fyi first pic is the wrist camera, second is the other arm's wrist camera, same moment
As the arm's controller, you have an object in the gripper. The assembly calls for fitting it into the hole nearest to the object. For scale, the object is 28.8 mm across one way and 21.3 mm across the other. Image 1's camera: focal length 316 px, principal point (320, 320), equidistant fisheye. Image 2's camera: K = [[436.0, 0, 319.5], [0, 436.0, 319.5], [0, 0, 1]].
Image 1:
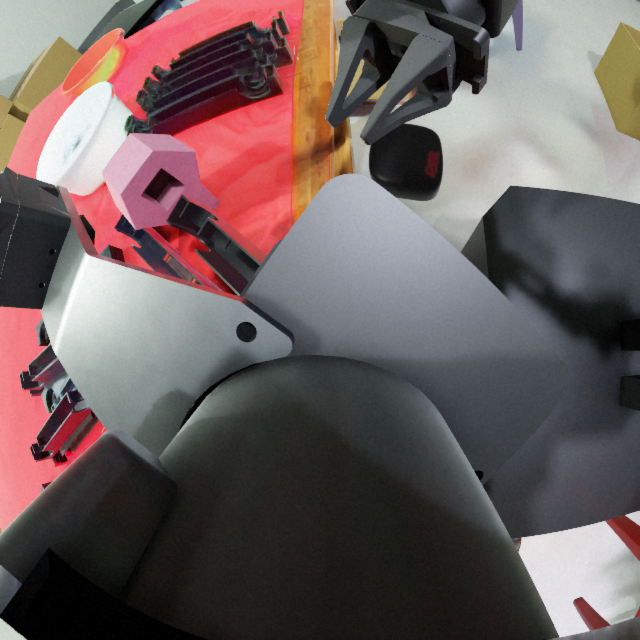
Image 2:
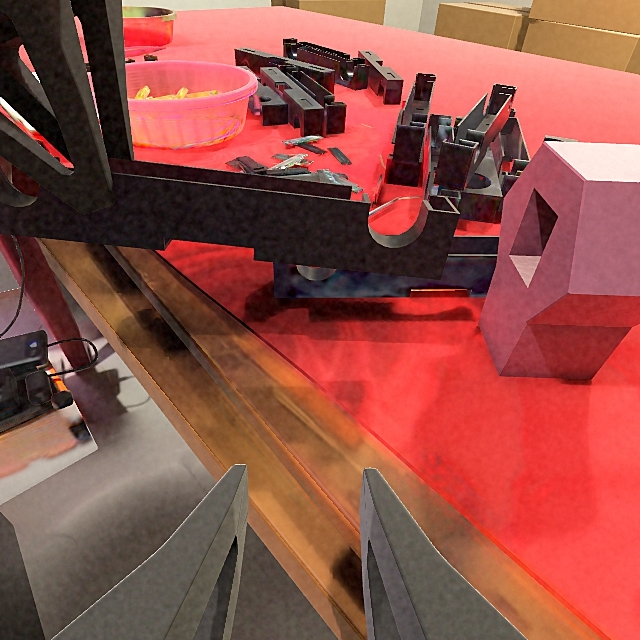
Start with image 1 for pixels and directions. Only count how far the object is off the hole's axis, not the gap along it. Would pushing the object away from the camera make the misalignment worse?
Yes
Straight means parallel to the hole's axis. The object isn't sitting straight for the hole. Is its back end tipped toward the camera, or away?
Toward
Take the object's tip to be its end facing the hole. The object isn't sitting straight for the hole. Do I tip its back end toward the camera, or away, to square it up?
Away
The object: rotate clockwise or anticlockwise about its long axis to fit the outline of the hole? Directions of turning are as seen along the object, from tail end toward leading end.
Clockwise
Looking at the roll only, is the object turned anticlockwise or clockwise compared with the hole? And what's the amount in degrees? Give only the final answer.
8 degrees anticlockwise
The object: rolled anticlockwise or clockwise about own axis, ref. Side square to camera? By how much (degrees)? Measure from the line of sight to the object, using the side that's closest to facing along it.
15 degrees anticlockwise
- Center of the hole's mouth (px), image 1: (164, 190)
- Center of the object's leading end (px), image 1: (188, 213)
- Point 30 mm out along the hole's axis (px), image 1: (183, 207)
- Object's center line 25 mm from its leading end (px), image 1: (205, 229)
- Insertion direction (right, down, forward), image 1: [-0.73, -0.64, 0.24]
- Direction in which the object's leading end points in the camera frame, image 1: [-0.71, -0.63, 0.32]
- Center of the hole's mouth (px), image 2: (530, 238)
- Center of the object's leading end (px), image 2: (443, 238)
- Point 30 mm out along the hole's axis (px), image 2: (459, 235)
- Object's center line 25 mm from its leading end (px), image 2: (385, 231)
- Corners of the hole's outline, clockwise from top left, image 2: (534, 187), (558, 216), (527, 288), (508, 255)
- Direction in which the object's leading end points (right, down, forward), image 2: [0.99, 0.10, 0.07]
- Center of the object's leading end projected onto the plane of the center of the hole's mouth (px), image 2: (528, 241)
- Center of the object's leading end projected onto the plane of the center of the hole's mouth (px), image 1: (165, 192)
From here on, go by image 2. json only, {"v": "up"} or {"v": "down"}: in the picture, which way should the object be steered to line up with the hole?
{"v": "up"}
